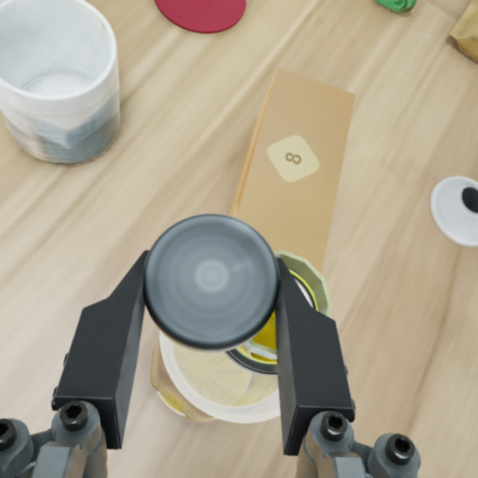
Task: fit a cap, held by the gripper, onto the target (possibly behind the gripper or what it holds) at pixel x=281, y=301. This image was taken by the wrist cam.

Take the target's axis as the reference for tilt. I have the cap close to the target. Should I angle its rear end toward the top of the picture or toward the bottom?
Top
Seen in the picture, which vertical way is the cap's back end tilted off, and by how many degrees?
Down, 3°
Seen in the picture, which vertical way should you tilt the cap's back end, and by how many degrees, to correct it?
Up, 3°
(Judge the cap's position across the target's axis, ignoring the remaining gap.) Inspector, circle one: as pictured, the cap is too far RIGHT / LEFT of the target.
Left
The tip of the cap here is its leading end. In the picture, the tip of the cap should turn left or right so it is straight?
left
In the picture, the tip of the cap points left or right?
right
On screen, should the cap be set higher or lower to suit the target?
lower
